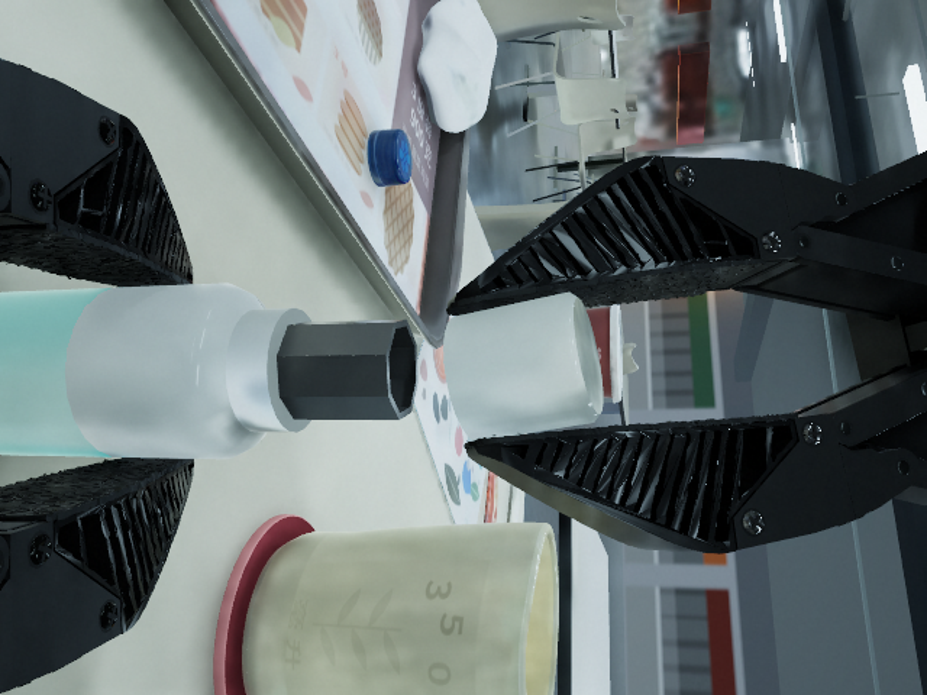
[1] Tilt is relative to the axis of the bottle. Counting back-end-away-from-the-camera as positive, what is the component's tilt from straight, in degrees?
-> -5 degrees

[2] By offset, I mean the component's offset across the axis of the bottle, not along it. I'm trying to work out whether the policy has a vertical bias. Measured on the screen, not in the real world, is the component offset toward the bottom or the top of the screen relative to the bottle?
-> Bottom

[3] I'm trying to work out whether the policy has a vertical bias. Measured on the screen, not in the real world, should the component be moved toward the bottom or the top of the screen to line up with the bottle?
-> Top

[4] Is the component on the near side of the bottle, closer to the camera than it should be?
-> No

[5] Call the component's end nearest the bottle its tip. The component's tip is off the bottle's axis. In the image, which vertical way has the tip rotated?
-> Down

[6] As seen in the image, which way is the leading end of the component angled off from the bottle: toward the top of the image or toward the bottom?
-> bottom

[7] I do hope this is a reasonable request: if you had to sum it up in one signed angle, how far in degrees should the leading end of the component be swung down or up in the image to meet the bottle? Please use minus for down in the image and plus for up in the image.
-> +10°
